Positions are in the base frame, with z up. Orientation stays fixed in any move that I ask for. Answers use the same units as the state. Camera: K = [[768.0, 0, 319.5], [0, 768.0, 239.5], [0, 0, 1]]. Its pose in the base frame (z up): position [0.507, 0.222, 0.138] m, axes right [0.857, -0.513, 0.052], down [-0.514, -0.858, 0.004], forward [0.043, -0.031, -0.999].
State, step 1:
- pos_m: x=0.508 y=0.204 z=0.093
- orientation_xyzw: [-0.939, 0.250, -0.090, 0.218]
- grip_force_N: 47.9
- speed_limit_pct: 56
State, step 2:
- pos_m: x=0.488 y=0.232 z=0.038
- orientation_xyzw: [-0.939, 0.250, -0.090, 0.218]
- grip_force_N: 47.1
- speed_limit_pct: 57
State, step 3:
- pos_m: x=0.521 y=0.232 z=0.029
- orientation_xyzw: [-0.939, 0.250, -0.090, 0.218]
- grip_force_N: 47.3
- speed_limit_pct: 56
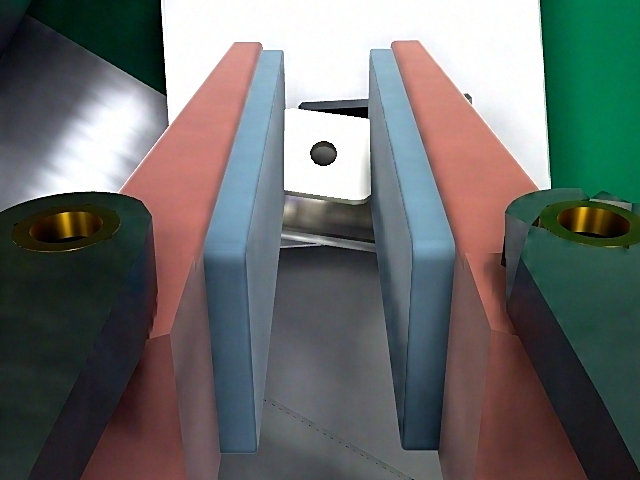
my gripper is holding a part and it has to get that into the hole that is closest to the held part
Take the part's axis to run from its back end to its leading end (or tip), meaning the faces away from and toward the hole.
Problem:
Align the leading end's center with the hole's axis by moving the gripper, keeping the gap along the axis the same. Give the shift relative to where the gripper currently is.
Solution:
x=0.014 y=0.000 z=0.000
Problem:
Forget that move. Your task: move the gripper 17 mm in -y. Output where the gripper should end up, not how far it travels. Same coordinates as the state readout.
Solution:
x=0.521 y=0.215 z=0.029
